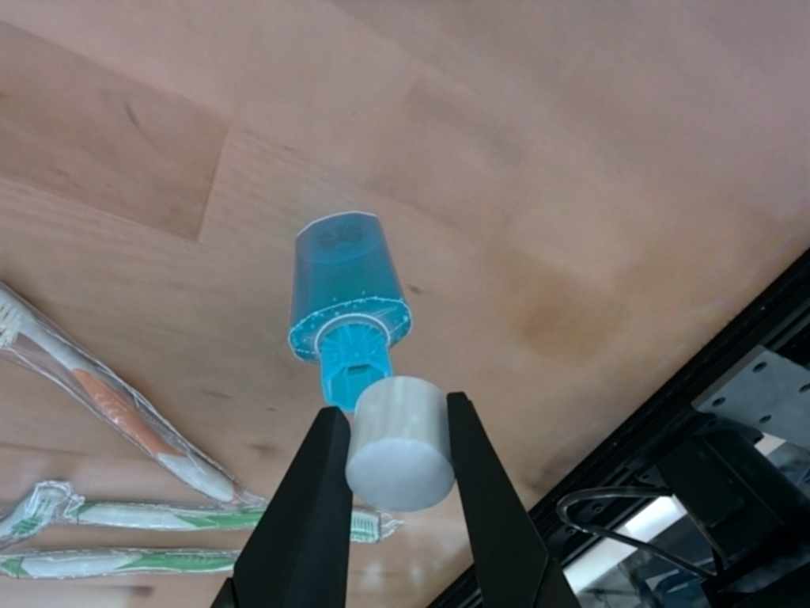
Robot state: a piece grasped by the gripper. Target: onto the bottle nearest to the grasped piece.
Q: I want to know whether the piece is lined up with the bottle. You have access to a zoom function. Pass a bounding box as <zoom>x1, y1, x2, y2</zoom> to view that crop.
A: <zoom>260, 300, 510, 550</zoom>
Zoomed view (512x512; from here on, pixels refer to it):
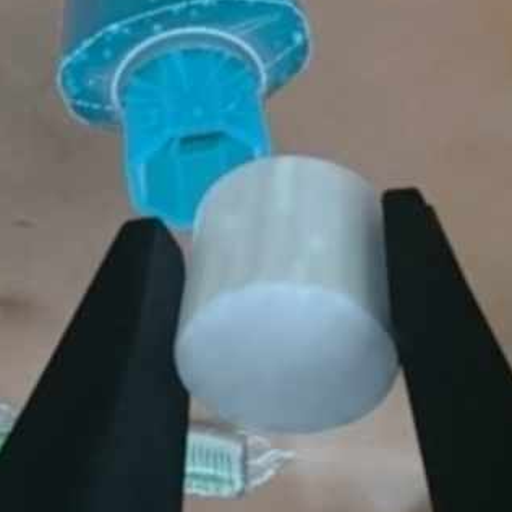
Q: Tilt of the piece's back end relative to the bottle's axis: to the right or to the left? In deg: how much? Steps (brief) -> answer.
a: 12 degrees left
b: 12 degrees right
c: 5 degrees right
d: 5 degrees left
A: Leading end at [294, 232]
10 mm back along its center line: [290, 300]
If it were straight, that would be at [311, 305]
The difference has a component of 20.1 px to the left
At about 9.47 px/mm, that's 20.1 / 9.47 = 2.1 mm
Its back end leans asin(2.1 / 10) = 12° that way, so its leading end points to the right
Final answer: a
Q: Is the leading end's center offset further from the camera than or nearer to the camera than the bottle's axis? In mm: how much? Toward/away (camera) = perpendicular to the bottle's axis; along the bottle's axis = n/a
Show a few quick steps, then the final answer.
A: Leading end at [294, 232], bottle at [201, 176]
Gap along the axis ≈ 7.3 mm
Pushed straight on, it lands at [284, 186]
Its miss has a component of 25.3 px further from the camera
Scale that way ≈ 5.82 px/mm
Offset = 25.3 / 5.82 = 4.3 mm
Final answer: 4.3 mm further
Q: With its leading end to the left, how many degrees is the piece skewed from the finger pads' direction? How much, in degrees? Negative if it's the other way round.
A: 1
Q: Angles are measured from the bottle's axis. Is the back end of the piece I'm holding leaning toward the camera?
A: Yes.
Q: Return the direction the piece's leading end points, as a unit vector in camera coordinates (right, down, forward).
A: [0.04, -0.49, 0.87]
